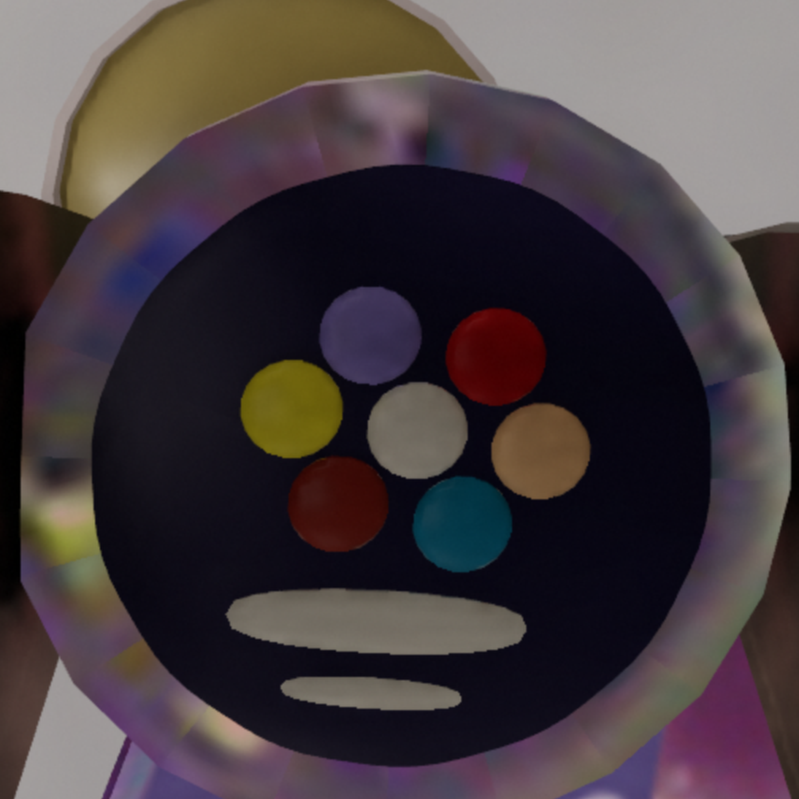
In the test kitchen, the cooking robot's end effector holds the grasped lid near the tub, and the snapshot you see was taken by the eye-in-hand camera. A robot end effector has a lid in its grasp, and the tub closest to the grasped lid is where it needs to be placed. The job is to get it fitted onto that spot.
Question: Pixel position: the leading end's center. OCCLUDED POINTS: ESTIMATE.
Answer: x=405, y=436
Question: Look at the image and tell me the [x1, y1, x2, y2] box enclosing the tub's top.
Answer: [132, 53, 443, 356]
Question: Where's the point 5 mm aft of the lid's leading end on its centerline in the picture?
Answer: x=407, y=469
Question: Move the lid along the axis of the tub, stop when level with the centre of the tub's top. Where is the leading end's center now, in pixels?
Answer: x=397, y=304
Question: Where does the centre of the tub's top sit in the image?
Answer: x=289, y=207
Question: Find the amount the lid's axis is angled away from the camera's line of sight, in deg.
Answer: 23 degrees
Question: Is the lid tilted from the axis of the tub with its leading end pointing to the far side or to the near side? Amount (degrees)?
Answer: Far side, 2 degrees
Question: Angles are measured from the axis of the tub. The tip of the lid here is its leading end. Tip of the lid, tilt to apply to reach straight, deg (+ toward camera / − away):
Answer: 2°
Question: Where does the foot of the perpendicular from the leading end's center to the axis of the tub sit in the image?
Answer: x=250, y=302
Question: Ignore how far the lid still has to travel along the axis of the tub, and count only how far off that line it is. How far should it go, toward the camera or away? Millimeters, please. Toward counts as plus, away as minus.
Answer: +7.7 mm
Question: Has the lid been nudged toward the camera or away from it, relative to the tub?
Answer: Away from it
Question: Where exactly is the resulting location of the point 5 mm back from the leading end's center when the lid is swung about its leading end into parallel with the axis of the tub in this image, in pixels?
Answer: x=406, y=472
